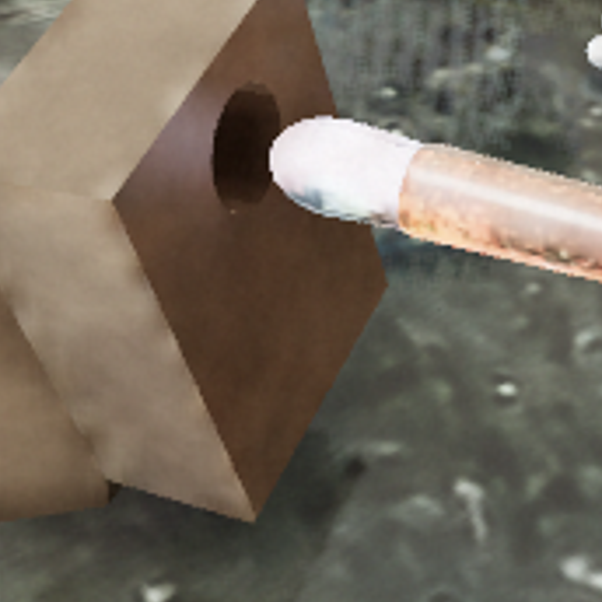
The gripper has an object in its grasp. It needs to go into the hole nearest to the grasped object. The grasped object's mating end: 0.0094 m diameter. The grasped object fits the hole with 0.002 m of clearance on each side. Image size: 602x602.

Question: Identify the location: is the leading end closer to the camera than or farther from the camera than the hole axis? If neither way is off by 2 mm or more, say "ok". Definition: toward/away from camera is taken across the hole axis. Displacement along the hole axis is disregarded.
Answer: ok

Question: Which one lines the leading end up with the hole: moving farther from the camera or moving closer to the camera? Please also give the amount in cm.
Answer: closer, 0.04 cm

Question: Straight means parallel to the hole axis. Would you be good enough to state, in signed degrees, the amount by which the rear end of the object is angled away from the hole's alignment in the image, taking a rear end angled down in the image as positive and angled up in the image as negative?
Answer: +5°

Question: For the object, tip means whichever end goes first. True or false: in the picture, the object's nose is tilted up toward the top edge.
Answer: True

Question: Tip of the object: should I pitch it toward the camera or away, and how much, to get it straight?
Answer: Away, 4°

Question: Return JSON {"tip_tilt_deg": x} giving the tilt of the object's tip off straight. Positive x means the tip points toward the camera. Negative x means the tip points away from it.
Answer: {"tip_tilt_deg": 4}
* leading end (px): [273, 151]
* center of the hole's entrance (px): [247, 148]
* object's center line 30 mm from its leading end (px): [561, 224]
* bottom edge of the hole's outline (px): [237, 214]
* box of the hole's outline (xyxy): [211, 80, 281, 213]
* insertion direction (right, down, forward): [-0.84, -0.18, 0.51]
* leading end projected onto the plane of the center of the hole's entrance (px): [249, 148]
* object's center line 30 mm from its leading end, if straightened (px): [560, 194]
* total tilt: 7°
